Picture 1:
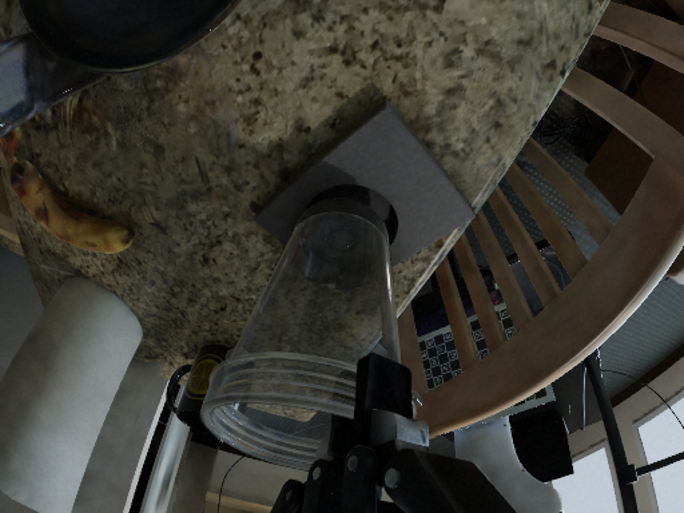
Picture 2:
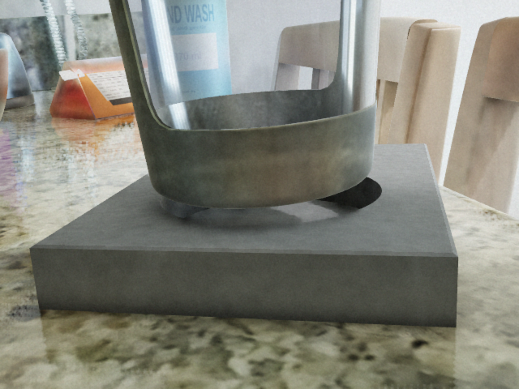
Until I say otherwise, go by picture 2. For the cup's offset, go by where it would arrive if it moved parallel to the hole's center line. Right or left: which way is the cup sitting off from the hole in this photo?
left
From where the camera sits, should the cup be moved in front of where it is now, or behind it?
behind
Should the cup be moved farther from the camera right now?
Yes
